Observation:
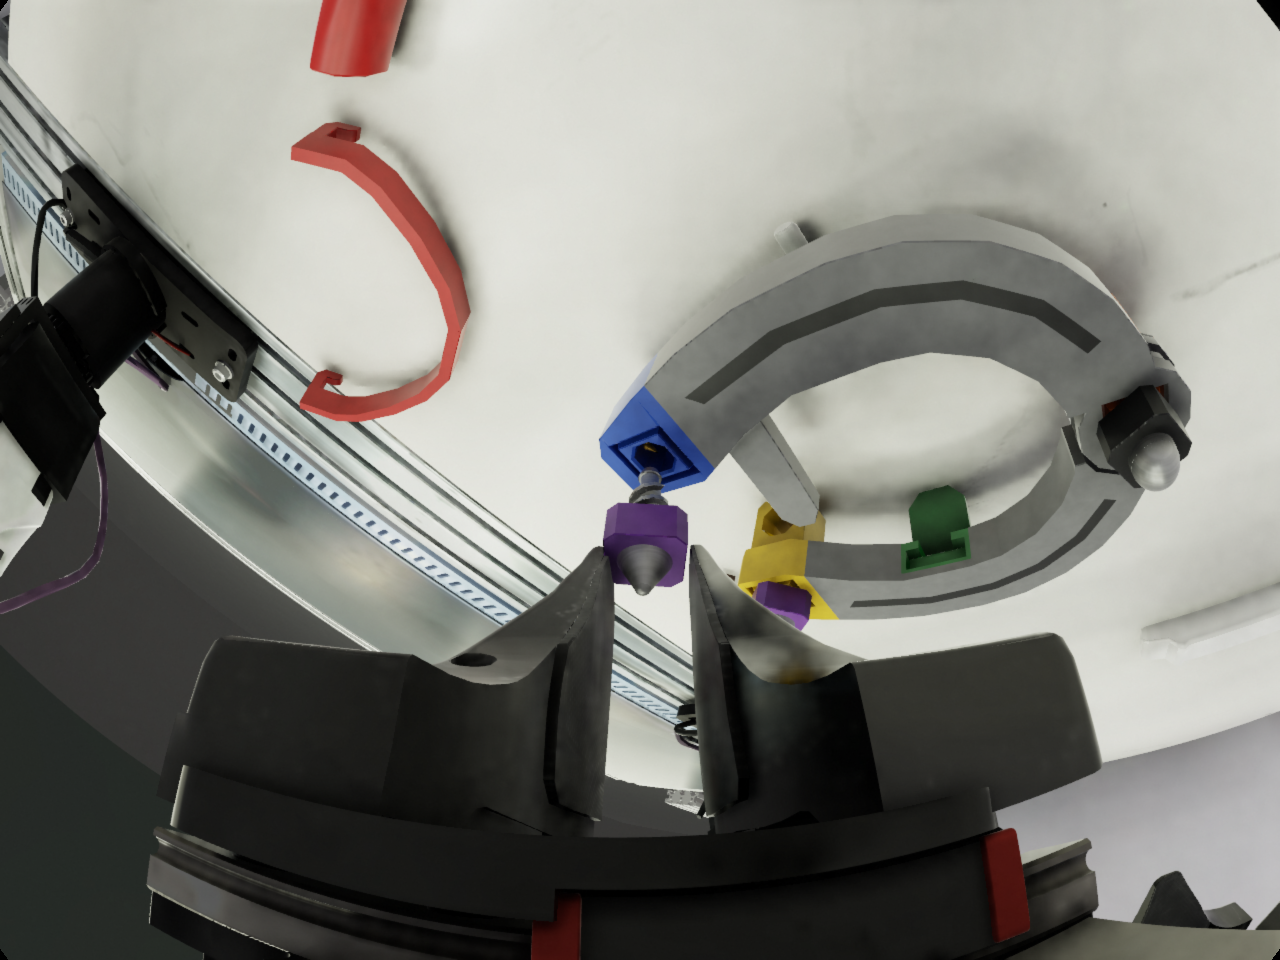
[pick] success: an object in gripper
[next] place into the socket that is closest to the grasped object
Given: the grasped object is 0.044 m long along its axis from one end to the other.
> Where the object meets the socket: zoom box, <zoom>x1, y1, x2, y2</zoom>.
<zoom>590, 430, 720, 560</zoom>
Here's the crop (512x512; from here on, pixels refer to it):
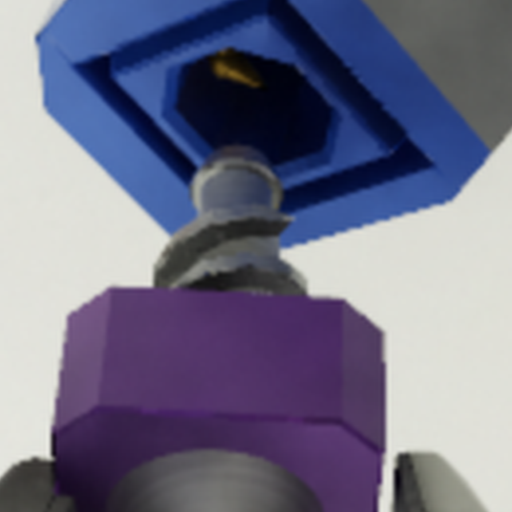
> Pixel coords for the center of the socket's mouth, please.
(250,115)
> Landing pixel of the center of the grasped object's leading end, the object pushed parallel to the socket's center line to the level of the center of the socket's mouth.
(244,149)
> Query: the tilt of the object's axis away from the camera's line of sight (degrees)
42°
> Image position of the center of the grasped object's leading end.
(237,168)
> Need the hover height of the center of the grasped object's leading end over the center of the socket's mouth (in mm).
2.0 mm
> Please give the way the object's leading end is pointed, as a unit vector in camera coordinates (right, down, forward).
[0.06, -0.68, 0.73]
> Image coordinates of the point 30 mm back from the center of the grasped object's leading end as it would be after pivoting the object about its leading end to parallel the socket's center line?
(123,489)
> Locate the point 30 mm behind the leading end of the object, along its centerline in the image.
(218,472)
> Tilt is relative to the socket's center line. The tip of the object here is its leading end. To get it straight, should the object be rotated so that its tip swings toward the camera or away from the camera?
Toward the camera
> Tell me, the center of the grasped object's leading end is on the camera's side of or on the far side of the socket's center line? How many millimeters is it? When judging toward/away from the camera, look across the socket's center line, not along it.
far side, 3.9 mm
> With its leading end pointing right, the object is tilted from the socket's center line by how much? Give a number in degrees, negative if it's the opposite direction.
-11
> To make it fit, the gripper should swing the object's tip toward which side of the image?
Right
